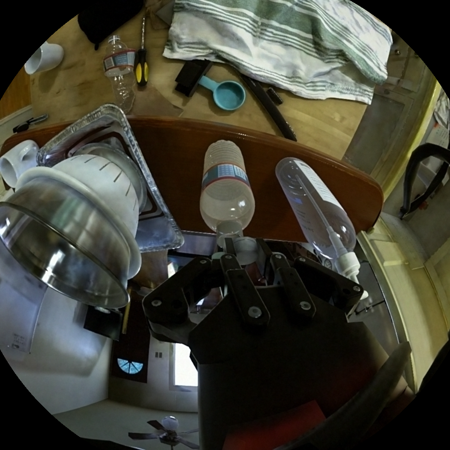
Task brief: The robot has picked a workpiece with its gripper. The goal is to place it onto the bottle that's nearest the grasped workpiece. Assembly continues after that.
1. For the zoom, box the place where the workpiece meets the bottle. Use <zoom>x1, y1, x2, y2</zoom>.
<zoom>200, 190, 300, 290</zoom>
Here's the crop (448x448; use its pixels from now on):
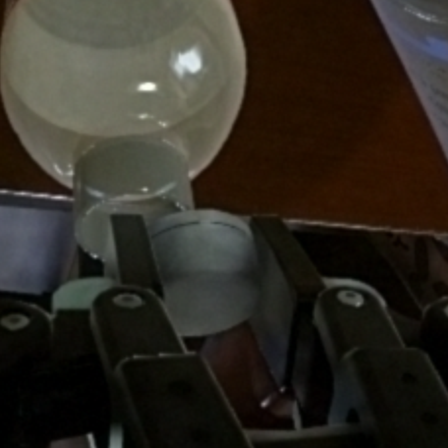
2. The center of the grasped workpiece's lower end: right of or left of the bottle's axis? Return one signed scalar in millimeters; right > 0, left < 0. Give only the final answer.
11.8
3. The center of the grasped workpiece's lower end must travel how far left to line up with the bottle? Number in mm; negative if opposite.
11.8
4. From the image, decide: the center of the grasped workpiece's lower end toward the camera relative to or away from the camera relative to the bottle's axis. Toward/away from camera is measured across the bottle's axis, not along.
Away
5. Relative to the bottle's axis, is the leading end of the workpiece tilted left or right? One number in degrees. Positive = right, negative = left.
-1
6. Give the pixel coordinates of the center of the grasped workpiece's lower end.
(192, 247)
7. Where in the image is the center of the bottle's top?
(135, 229)
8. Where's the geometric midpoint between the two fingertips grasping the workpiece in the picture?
(191, 251)
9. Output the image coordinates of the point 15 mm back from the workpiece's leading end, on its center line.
(201, 304)
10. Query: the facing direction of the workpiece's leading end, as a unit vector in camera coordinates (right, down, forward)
[-0.06, -0.71, 0.70]
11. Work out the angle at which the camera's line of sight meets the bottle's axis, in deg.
52 degrees
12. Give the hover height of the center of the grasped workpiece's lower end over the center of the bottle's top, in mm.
1.8 mm
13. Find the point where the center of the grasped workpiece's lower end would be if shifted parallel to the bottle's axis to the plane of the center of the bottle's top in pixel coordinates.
(191, 240)
